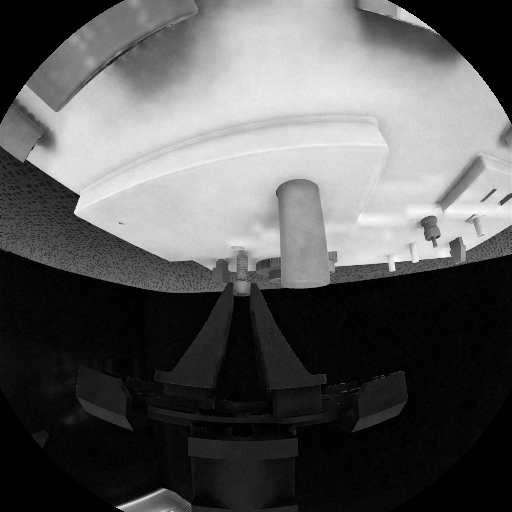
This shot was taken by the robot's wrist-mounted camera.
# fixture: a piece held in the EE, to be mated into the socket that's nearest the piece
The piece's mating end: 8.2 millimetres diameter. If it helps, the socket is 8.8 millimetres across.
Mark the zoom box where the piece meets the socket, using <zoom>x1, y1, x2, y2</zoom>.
<zoom>190, 230, 290, 330</zoom>
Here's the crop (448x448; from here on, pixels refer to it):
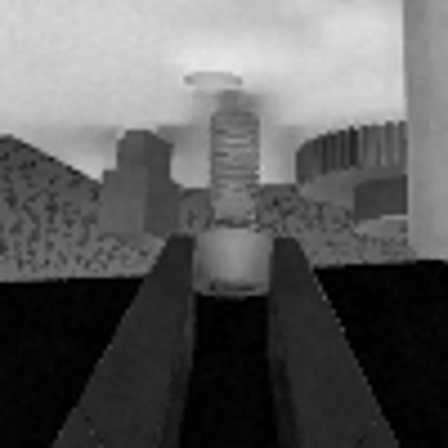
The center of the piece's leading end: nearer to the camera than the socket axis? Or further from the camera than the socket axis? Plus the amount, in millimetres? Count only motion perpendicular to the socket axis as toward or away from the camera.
8.8 mm further
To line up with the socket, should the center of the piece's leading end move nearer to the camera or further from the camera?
Nearer
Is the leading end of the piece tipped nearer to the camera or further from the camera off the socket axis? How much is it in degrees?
7° further
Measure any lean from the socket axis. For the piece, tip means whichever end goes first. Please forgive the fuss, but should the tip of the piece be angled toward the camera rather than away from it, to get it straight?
Yes
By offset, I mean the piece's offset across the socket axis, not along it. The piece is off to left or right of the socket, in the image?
Right
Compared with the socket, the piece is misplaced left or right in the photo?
Right
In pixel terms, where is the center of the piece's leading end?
(235, 119)
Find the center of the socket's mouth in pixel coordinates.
(213, 81)
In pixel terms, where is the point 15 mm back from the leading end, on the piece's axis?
(233, 206)
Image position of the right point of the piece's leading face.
(260, 119)
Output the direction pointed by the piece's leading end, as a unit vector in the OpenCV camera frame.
[-0.01, -0.92, 0.40]
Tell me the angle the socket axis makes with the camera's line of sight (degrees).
71
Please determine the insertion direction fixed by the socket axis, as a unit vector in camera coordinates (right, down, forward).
[0.00, -0.96, 0.29]
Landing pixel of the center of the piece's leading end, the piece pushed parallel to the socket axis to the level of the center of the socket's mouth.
(235, 99)
